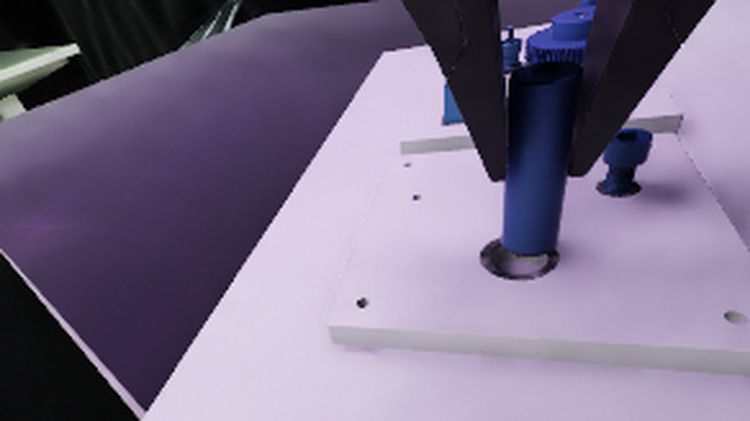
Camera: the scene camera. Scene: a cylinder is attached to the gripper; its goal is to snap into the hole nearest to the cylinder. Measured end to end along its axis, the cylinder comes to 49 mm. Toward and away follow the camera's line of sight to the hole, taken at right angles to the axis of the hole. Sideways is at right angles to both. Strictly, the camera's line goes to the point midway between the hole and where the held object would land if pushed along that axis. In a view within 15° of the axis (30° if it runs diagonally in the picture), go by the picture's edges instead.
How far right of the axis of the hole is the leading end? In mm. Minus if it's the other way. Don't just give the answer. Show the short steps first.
Leading end at (528, 242), hole at (518, 256)
Gap along the axis ≈ 2.7 mm
Pushed straight in, it lands at (528, 249)
Its miss has a component of 9.5 px right
Scale that way ≈ 3.56 px/mm
Offset = 9.5 / 3.56 = 2.7 mm
Answer: 2.7

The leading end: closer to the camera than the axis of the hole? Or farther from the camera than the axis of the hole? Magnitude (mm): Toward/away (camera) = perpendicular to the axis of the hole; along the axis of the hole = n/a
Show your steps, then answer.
Leading end at (528, 242), hole at (518, 256)
Gap along the axis ≈ 2.7 mm
Pushed straight in, it lands at (528, 249)
Its miss has a component of 7.2 px farther from the camera
Scale that way ≈ 1.99 px/mm
Offset = 7.2 / 1.99 = 3.6 mm
Answer: 3.6 mm farther

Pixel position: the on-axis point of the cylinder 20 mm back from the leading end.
(534, 183)

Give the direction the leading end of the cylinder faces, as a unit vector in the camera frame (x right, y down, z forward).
[0.22, 0.75, 0.63]
